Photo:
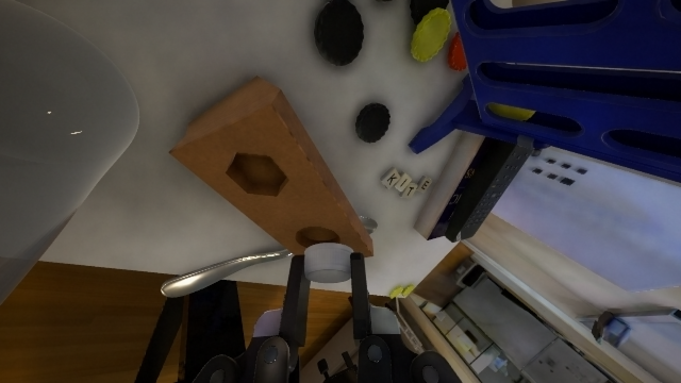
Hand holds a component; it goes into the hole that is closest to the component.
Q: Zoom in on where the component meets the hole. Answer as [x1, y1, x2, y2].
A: [270, 180, 390, 300]
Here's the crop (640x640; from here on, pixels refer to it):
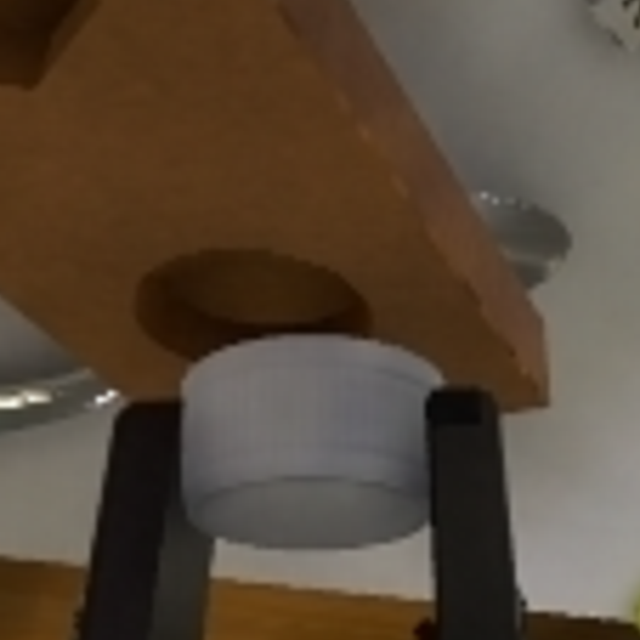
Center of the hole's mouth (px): [252, 317]
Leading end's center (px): [314, 391]
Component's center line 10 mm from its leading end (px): [312, 486]
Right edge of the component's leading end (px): [443, 395]
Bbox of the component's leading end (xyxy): [183, 334, 445, 437]
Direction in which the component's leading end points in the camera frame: [-0.01, -0.78, 0.63]
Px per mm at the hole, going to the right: 8.0
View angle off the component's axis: 68°
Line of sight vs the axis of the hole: 60°
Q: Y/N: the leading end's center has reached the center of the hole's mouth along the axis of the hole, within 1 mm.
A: No
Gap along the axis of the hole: 15.6 mm
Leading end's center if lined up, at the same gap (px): [236, 436]
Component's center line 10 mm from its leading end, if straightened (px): [306, 483]
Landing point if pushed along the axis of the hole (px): [325, 267]
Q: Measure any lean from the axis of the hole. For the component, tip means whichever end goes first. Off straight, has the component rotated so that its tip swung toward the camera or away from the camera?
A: Toward the camera
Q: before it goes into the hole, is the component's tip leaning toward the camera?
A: yes
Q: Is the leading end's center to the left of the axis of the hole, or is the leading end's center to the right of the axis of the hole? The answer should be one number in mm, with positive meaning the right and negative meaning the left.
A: 8.1
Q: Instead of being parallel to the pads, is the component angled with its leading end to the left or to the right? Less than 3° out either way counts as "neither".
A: neither
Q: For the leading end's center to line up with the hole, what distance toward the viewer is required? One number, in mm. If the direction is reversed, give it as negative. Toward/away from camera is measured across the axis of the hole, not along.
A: -12.9
